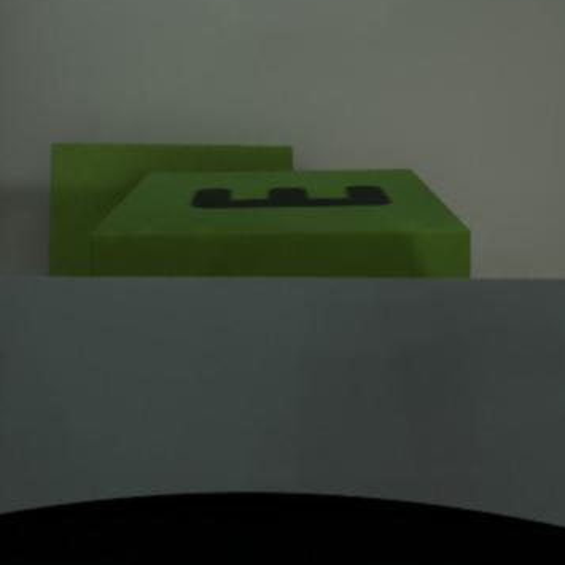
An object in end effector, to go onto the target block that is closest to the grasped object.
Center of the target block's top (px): (169, 265)
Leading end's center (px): (281, 298)
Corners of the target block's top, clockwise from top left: (51, 139), (294, 145), (290, 394), (43, 385)
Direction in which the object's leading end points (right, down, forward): [0.06, -0.11, 0.99]
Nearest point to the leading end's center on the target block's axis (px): (163, 270)
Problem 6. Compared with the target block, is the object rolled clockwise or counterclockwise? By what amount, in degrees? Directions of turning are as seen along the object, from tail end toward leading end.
Counterclockwise, 2°
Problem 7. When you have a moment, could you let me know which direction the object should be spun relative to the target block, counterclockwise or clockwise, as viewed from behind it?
Clockwise
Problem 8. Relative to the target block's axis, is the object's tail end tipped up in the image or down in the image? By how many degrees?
Down, 9°
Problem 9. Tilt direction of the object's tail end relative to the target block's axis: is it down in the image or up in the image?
Down
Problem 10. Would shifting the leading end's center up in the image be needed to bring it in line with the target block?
Yes
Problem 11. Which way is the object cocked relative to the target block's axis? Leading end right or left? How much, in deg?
Right, 1°
